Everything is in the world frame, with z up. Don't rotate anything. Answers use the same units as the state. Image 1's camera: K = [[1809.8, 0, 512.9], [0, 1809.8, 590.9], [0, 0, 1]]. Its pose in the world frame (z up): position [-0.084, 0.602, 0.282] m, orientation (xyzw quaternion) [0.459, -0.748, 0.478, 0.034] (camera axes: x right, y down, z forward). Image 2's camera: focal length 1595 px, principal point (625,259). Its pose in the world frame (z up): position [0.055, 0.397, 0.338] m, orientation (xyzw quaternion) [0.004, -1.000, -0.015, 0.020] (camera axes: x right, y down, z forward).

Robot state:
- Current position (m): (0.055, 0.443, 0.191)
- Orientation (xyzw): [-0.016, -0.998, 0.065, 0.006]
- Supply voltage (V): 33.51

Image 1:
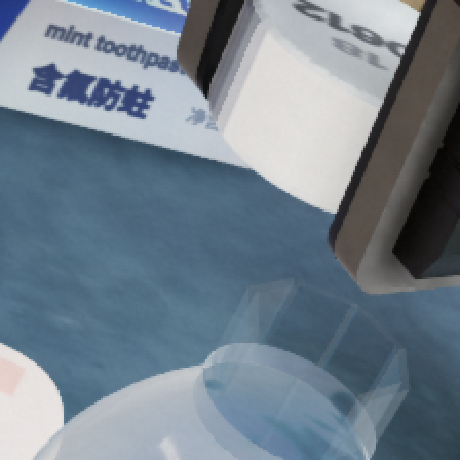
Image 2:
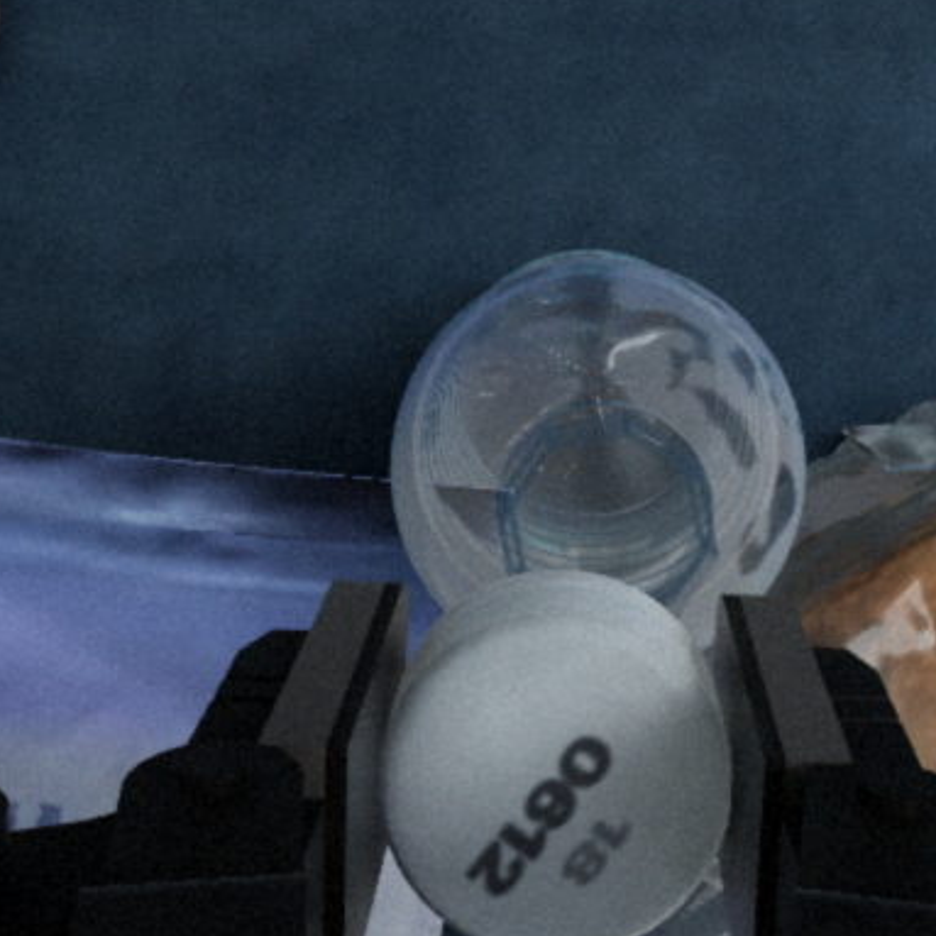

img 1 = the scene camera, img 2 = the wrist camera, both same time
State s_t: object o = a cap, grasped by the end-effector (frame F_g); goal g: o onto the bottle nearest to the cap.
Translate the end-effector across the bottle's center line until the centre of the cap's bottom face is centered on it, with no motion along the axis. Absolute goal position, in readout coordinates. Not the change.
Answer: (0.050, 0.430, 0.191)
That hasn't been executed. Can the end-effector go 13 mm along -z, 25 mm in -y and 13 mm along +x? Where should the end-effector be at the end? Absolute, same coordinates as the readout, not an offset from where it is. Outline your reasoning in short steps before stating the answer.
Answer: Now at (0.055, 0.443, 0.191)
Move by (0.013, -0.025, -0.013)
x: 0.055 + 0.013 = 0.068
y: 0.443 - 0.025 = 0.418
z: 0.191 - 0.013 = 0.178
Final answer: (0.068, 0.418, 0.178)
